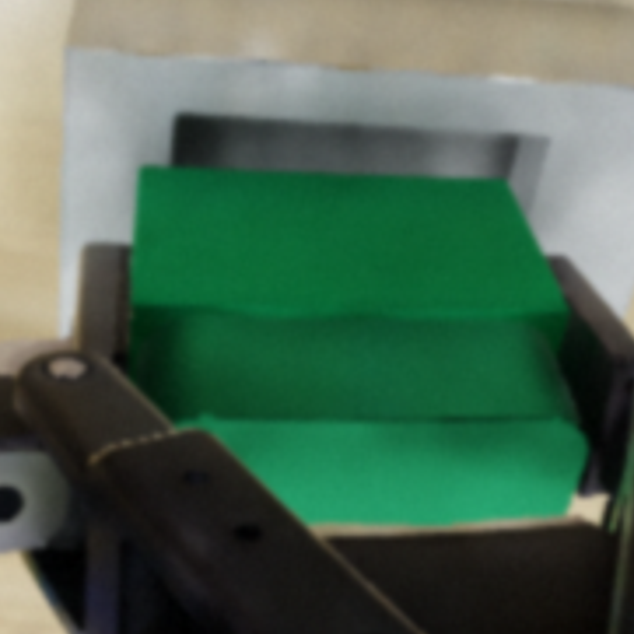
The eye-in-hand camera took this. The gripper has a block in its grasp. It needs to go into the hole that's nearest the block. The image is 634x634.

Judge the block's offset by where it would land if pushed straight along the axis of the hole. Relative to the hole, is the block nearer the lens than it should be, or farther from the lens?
Farther
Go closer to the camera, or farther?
Closer.
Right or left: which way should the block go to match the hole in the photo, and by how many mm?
Right, 7.6 mm
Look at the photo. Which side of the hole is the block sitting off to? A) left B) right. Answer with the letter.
A
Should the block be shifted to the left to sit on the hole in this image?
No
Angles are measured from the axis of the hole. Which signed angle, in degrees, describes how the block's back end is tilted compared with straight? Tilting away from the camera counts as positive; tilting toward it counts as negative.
-3°
